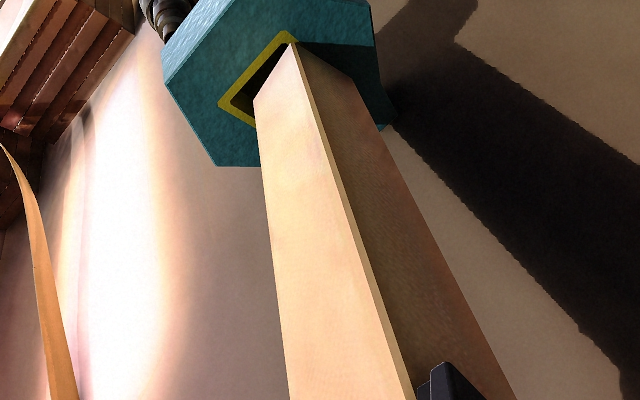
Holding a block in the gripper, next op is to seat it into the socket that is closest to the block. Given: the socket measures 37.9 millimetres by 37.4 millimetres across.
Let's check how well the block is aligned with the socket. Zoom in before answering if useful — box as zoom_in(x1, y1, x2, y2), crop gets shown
zoom_in(130, 0, 500, 370)
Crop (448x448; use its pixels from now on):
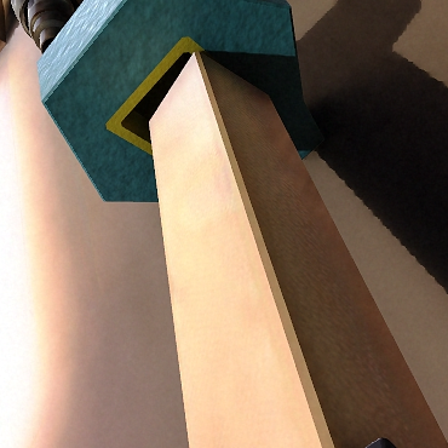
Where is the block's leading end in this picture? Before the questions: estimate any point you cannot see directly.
(208, 109)
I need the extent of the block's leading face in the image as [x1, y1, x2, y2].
[147, 48, 270, 161]
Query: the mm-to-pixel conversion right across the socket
2.6
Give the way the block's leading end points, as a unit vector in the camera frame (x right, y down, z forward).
[-0.17, -0.65, 0.74]
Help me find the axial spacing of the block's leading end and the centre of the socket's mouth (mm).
4 mm
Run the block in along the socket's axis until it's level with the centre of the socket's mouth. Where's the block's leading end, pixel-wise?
(206, 103)
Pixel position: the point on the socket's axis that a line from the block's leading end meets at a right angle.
(190, 120)
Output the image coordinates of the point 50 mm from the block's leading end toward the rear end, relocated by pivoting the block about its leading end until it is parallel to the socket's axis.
(250, 198)
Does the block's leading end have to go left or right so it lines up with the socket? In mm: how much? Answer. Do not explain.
Left, 8 mm
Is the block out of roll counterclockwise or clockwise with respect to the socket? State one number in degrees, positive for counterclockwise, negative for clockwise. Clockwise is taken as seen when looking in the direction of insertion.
9
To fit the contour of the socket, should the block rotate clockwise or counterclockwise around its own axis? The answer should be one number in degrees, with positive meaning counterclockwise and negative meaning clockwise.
-9
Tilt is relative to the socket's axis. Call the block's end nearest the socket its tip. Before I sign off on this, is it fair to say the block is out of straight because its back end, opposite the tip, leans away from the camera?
No
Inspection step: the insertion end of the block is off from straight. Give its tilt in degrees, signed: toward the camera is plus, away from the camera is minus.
-10°
